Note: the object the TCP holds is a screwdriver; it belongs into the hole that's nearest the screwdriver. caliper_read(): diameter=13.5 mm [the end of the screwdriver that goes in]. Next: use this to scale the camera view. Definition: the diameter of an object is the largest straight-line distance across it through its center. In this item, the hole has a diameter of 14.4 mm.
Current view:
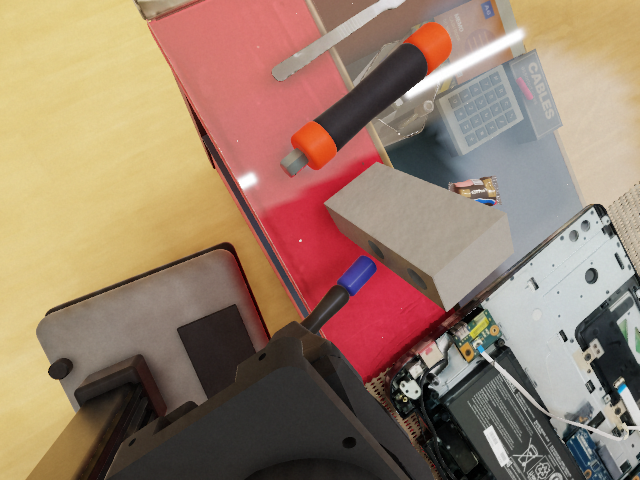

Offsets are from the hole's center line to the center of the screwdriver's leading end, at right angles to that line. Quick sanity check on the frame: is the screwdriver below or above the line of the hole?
Below
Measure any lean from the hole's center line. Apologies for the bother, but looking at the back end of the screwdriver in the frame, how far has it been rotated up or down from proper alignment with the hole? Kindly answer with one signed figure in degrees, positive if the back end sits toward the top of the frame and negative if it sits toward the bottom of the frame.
-7°
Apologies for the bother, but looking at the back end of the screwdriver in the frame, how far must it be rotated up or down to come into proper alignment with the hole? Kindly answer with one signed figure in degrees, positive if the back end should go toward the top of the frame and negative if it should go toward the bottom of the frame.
+7°
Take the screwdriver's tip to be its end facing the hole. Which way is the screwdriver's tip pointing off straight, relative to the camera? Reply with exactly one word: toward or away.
away
